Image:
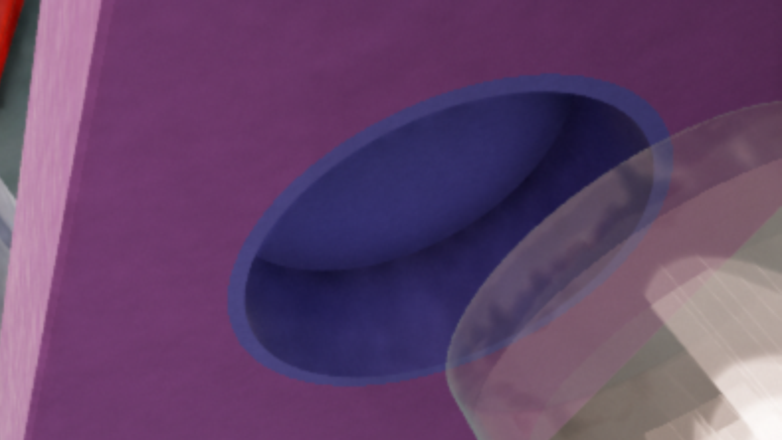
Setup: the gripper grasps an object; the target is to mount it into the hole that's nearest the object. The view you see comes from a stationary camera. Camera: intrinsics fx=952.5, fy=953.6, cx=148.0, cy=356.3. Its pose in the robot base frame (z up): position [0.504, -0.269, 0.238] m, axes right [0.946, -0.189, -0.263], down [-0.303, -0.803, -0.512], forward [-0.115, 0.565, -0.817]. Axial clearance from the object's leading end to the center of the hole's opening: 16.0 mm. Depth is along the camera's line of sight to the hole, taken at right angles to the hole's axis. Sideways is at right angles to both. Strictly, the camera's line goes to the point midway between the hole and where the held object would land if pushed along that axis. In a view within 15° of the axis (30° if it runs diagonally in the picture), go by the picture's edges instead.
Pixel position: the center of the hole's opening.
[444, 258]

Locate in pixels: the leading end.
[643, 280]

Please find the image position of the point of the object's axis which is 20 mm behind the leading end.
[730, 380]

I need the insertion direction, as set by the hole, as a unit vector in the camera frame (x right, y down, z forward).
[-0.19, -0.80, 0.56]

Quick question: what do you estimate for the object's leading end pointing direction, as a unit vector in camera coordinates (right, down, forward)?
[-0.31, -0.75, 0.58]

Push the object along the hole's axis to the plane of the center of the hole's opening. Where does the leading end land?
[596, 205]

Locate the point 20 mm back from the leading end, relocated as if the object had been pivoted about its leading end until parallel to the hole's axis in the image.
[712, 387]

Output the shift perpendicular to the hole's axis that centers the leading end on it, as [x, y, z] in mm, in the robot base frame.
[-25.1, 0.0, -1.2]

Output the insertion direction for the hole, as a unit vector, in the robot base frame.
[0.00, 1.00, 0.00]

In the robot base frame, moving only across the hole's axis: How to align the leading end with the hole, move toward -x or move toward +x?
-x

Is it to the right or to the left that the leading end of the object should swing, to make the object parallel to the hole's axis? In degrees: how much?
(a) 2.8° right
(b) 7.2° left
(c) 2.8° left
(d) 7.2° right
d

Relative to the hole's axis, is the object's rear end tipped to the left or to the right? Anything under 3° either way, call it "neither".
right
